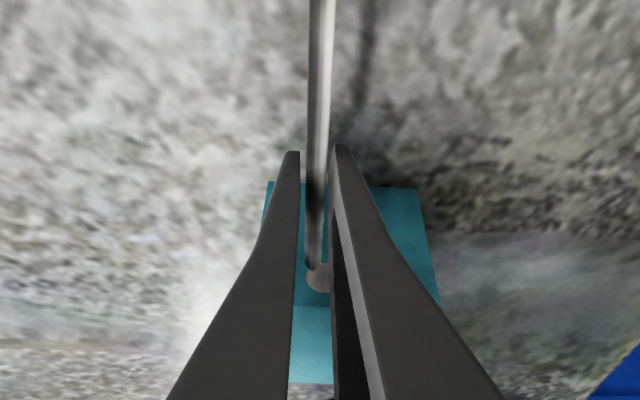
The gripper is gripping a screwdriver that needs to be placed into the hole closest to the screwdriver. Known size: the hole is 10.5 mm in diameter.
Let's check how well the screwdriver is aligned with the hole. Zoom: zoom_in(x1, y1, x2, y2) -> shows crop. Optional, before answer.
zoom_in(250, 200, 390, 340)
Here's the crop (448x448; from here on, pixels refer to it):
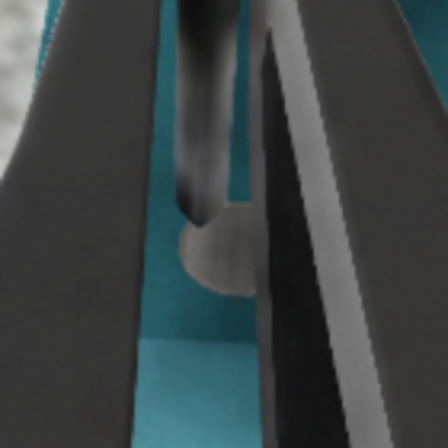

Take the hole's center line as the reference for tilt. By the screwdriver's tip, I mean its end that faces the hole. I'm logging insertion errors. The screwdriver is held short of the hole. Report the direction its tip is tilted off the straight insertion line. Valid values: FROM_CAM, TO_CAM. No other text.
FROM_CAM

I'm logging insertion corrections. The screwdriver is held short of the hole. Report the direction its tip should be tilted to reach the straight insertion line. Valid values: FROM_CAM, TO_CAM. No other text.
TO_CAM

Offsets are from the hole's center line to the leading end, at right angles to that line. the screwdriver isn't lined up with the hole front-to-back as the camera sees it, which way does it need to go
back, away from the camera

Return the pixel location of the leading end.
[199, 224]

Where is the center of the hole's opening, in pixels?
[238, 247]

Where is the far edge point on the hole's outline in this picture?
[240, 206]

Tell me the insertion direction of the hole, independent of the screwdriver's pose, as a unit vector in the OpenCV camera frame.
[-0.05, 0.75, 0.66]

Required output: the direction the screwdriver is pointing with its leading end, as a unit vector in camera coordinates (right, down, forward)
[-0.03, 0.66, 0.75]

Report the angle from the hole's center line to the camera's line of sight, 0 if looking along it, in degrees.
38.9

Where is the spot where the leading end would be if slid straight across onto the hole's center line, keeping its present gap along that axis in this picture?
[241, 213]
